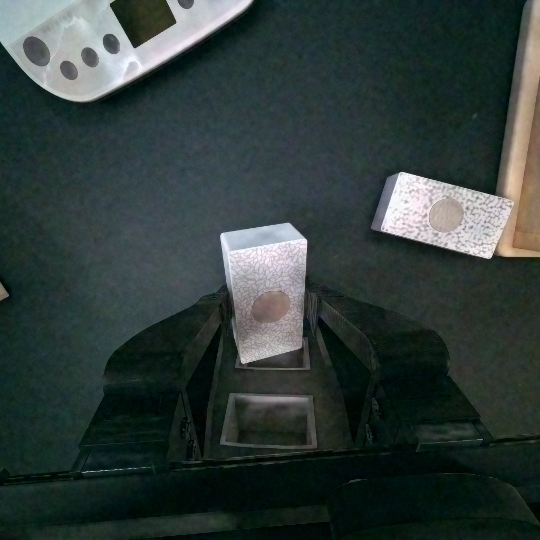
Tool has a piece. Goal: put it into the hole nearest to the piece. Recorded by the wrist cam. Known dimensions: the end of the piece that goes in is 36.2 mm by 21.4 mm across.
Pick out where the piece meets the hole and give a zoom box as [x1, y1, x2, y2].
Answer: [150, 160, 390, 400]
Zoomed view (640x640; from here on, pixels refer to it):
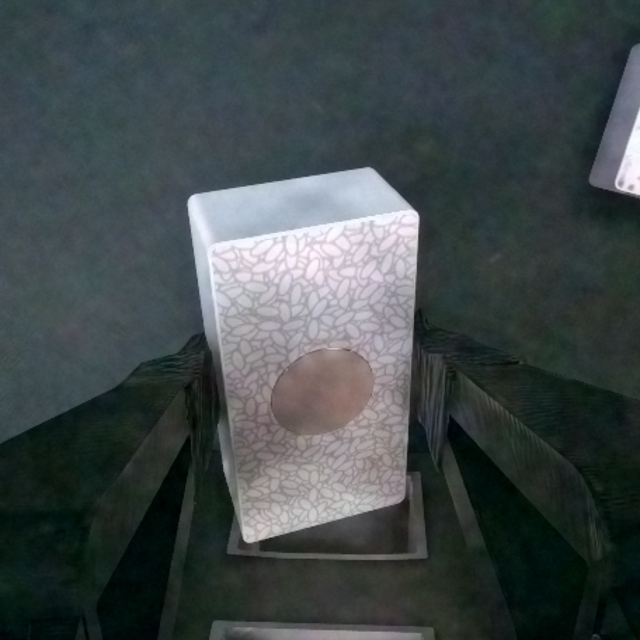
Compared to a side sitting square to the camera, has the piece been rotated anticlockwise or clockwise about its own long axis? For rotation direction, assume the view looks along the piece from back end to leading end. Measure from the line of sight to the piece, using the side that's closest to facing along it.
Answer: anticlockwise
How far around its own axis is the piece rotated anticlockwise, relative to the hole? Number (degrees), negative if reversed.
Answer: +21
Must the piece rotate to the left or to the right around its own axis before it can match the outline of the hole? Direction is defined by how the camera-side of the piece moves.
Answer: left
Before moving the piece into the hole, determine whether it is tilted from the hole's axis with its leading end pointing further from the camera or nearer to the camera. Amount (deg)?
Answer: further, 1°
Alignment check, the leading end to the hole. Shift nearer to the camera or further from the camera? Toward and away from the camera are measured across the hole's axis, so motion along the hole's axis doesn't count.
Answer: nearer
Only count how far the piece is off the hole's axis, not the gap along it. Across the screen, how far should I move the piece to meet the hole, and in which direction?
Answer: 3 mm to the right
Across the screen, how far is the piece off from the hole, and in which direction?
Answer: 3 mm to the left
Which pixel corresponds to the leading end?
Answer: (312, 489)
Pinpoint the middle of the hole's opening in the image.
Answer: (328, 511)
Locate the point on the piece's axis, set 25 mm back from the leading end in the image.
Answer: (308, 402)
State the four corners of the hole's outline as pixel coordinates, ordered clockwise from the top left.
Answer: (251, 472), (411, 475), (417, 555), (236, 551)
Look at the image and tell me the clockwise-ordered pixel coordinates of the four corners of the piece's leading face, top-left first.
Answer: (224, 476), (370, 439), (405, 502), (244, 546)
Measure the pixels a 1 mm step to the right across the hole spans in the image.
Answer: 4.5
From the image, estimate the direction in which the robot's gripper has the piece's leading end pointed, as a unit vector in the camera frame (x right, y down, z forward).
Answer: [0.03, 0.85, 0.53]
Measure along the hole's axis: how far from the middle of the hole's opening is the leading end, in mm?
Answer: 4 mm
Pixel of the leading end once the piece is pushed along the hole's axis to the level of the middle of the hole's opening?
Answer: (313, 503)
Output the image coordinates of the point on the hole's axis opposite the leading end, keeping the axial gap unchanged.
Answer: (328, 497)
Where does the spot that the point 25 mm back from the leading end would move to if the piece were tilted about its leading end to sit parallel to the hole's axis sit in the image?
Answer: (308, 401)
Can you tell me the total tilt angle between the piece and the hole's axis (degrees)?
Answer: 1°
